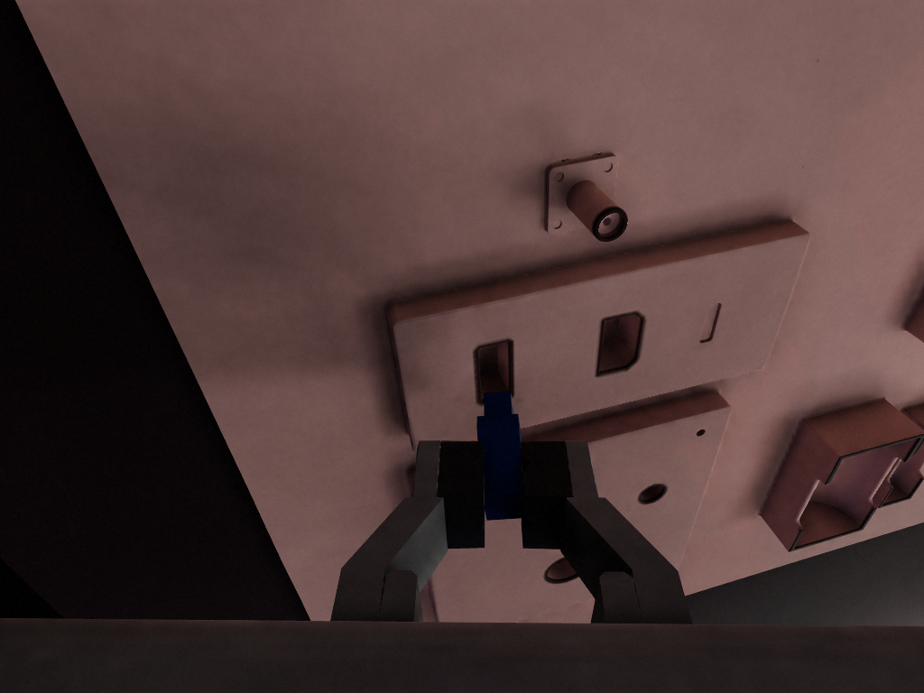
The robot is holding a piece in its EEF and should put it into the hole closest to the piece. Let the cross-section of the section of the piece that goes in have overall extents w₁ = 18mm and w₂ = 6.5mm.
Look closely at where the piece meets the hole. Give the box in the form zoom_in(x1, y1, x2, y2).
zoom_in(400, 260, 680, 540)
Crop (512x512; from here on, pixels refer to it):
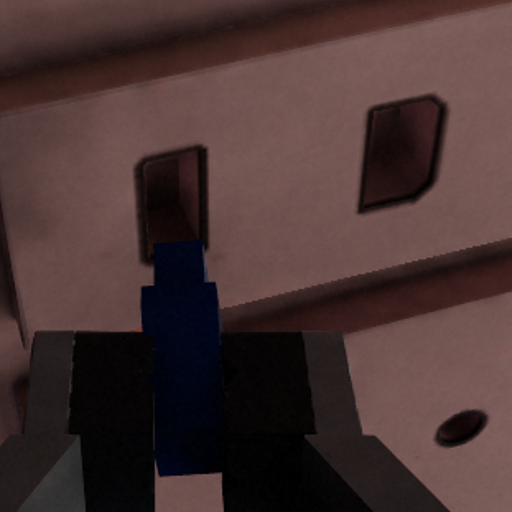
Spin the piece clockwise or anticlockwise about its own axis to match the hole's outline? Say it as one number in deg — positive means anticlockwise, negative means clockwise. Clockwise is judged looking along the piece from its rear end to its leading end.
-6
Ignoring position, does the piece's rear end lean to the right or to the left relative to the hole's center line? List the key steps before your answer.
Leading end at x=186, y=287
20 mm back along its center line: x=190, y=410
If it were straight, that would be at x=237, y=403
The difference has a component of 45.1 px to the left
At about 8.24 px/mm, that's 45.1 / 8.24 = 5.5 mm
Its rear end leans asin(5.5 / 20) = 16° that way, so its leading end points to the right
Final answer: left
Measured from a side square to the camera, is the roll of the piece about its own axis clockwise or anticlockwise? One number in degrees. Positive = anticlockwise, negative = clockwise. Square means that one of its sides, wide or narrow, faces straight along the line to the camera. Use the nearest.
6
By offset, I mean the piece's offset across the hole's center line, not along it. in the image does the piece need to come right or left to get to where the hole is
right
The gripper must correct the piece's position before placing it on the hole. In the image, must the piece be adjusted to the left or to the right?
To the right
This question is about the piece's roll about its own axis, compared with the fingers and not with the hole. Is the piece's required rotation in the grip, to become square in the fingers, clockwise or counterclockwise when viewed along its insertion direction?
Clockwise
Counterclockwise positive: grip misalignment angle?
+7°
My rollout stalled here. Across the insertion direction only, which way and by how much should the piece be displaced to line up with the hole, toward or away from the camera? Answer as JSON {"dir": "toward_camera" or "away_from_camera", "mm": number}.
{"dir": "away_from_camera", "mm": 4.2}
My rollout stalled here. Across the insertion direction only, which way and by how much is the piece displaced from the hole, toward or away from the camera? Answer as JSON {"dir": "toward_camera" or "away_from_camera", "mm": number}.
{"dir": "toward_camera", "mm": 4.2}
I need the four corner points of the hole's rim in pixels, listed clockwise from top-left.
x=143, y=163, x=200, y=150, x=202, y=248, x=149, y=261
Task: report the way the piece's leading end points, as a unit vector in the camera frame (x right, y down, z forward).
[0.02, -0.66, 0.75]
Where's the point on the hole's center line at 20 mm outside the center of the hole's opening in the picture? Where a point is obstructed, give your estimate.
x=218, y=303
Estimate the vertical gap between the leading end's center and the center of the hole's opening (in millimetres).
18.6 mm
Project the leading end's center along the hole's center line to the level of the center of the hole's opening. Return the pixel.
x=147, y=198
